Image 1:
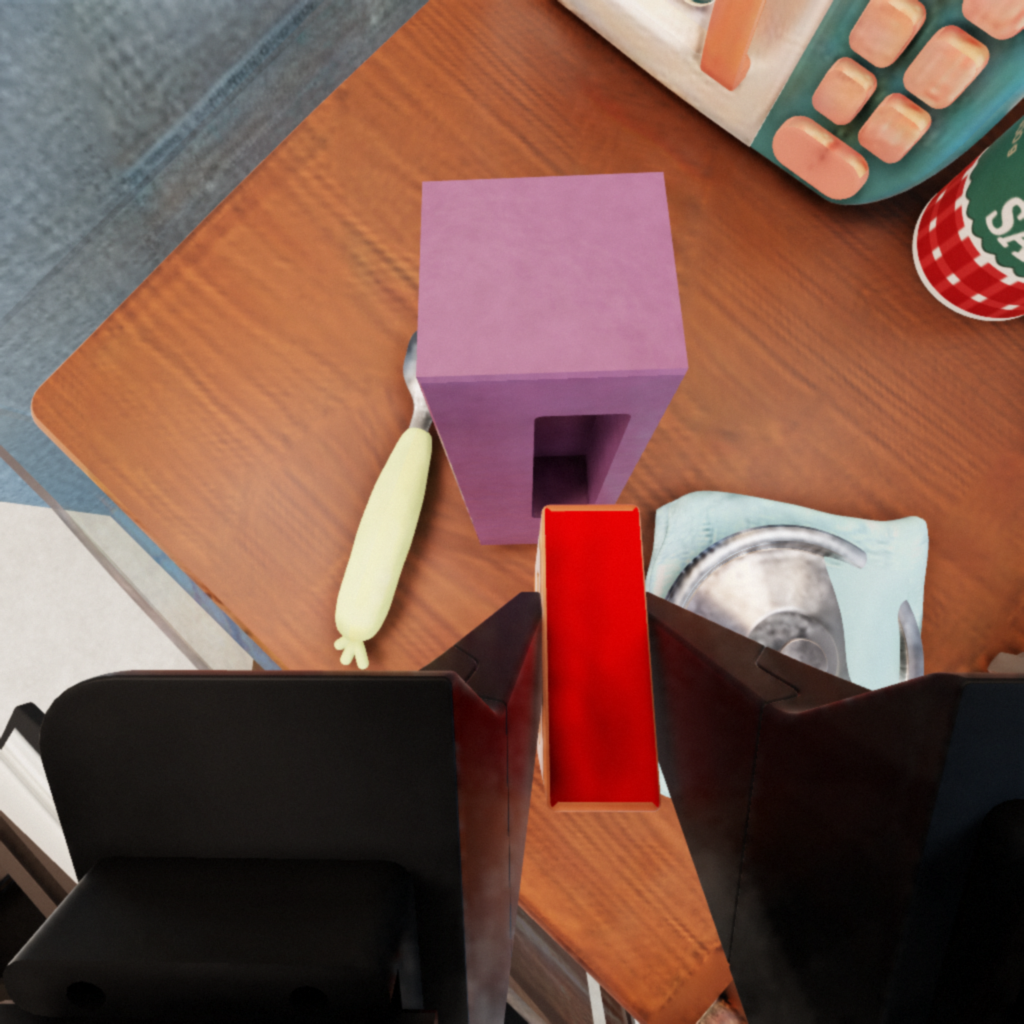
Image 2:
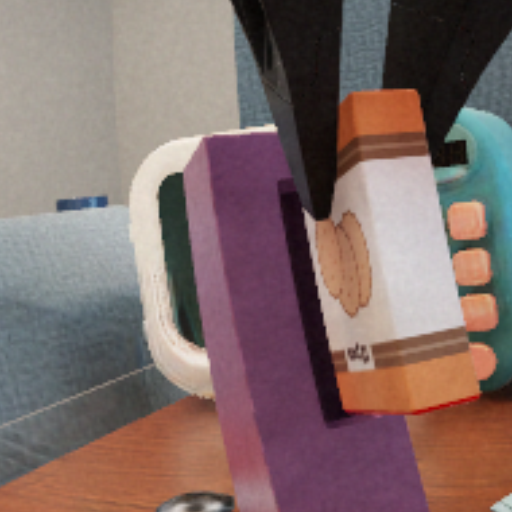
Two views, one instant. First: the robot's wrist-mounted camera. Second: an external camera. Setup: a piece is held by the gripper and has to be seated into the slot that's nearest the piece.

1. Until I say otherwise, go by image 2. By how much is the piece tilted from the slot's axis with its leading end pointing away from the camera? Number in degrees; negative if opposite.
1

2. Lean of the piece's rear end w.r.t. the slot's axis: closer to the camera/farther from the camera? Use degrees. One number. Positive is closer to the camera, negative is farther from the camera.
1

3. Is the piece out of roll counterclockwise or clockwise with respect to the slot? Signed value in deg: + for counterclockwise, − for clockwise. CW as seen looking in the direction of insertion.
-1

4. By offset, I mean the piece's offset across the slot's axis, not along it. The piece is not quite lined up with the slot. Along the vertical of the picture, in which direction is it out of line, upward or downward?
Upward

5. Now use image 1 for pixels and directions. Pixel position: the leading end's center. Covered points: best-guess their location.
[572, 548]

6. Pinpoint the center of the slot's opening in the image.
[569, 479]

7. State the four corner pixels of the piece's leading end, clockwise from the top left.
[541, 502], [641, 501], [590, 574], [533, 574]

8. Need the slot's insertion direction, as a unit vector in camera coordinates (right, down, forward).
[-0.02, -0.96, 0.28]

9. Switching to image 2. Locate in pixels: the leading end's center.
[345, 276]

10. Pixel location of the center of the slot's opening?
[328, 299]

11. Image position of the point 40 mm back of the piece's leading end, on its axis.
[398, 251]

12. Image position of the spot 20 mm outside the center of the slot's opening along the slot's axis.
[351, 292]

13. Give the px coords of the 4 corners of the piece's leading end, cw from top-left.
[293, 150], [351, 145], [402, 400], [343, 414]

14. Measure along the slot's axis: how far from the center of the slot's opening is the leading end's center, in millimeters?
19 mm

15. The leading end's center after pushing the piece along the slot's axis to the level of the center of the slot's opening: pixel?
[324, 284]

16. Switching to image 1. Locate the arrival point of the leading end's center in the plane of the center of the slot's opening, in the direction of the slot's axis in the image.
[568, 473]
